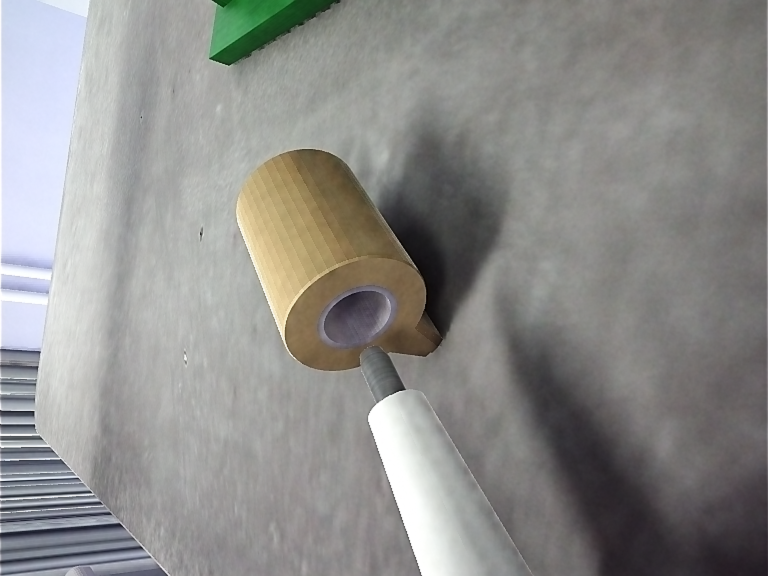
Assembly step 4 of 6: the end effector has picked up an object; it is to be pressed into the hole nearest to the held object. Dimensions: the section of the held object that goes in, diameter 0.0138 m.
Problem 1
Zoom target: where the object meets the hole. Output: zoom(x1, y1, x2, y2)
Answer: zoom(210, 196, 590, 576)
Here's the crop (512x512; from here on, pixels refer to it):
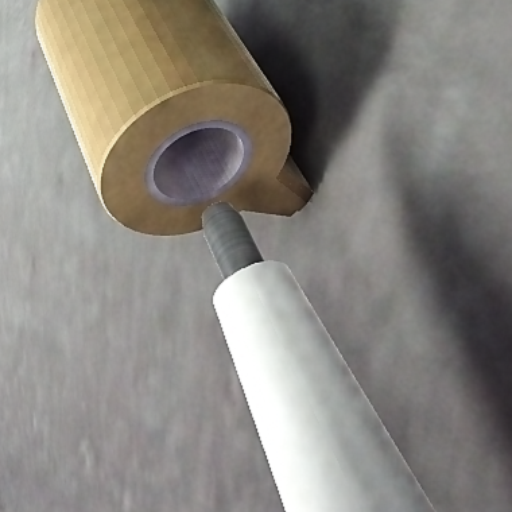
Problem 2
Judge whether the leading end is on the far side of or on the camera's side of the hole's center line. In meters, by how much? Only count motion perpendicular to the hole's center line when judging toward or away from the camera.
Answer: 0.000 m
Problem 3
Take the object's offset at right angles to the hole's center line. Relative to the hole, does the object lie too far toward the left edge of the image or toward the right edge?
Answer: It lies too far toward the left edge.
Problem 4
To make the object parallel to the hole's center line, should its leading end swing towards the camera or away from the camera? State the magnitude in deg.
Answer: 6° away
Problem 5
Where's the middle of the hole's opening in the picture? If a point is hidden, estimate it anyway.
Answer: x=199, y=164
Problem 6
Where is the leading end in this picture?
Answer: x=216, y=210
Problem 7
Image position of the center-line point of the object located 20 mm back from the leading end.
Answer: x=272, y=330
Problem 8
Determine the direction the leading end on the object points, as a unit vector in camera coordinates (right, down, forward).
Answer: [-0.37, -0.71, 0.60]
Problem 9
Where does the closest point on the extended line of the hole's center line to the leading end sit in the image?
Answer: x=222, y=209
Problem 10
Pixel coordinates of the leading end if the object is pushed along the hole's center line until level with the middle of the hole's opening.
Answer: x=193, y=165
